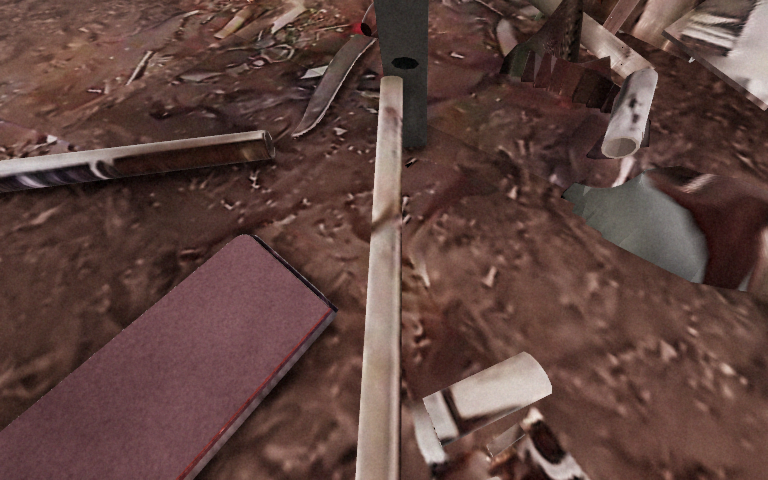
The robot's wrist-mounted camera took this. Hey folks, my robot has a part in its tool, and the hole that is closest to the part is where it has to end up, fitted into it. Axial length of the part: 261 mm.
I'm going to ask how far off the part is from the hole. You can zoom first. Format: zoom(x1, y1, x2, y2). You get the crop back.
zoom(360, 40, 460, 140)
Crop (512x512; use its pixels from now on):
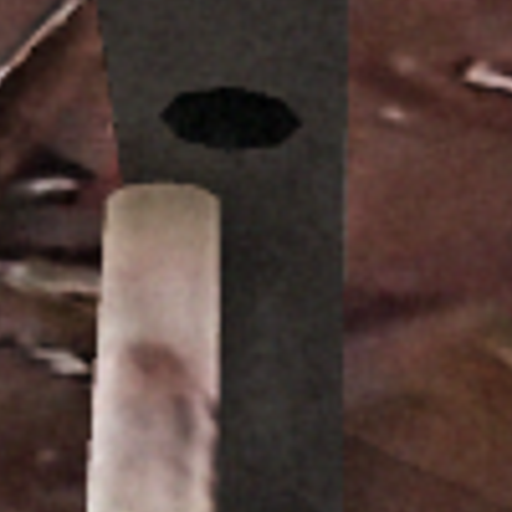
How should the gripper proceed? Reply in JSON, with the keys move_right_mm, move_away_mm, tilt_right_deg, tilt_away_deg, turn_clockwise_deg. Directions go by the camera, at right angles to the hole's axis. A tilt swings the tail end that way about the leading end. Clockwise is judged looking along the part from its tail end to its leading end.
{"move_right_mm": 8.3, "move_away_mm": -8.5, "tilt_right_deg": 0, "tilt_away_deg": 0, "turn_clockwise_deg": 0}
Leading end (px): [162, 199]
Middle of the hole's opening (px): [230, 119]
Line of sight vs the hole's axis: 29°
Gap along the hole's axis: 1.1 mm
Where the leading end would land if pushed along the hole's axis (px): [162, 193]
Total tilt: 0°
